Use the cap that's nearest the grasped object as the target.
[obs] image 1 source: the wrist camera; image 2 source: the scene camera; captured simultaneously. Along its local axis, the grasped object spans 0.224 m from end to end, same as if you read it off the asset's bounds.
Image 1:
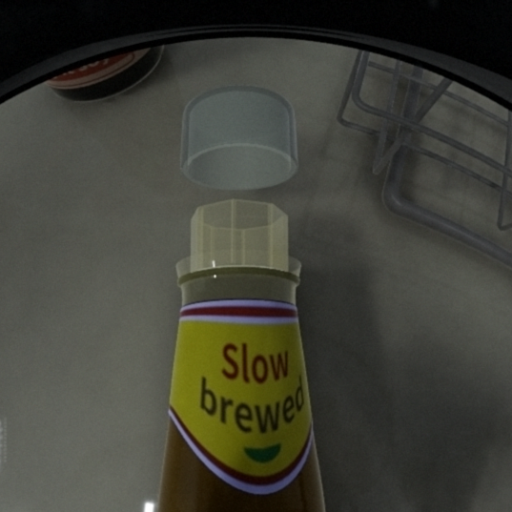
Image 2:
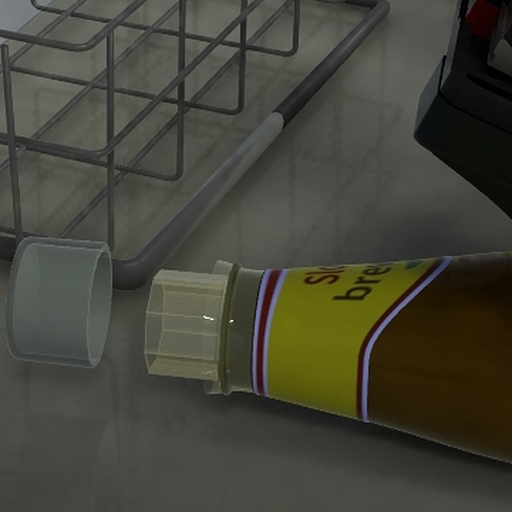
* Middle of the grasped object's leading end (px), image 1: (238, 216)
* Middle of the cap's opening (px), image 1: (239, 169)
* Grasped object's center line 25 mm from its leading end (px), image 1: (239, 300)
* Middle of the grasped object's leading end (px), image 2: (154, 321)
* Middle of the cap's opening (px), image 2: (99, 305)
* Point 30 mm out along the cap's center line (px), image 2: (217, 317)
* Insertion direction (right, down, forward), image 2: [-0.97, -0.08, 0.21]
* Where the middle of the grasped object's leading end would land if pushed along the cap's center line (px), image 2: (99, 315)
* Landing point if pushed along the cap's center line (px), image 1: (238, 173)
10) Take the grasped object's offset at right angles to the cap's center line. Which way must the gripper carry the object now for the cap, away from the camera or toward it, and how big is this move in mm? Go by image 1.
Toward the camera, 2.9 mm.
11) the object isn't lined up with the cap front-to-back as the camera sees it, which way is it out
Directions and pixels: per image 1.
back, away from the camera
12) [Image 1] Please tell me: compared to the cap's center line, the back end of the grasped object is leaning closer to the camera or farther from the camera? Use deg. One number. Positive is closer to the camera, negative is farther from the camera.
1
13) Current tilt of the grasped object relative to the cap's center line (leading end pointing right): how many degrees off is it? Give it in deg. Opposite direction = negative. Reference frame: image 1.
1
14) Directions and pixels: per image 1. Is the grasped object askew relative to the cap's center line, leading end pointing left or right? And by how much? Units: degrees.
1° right
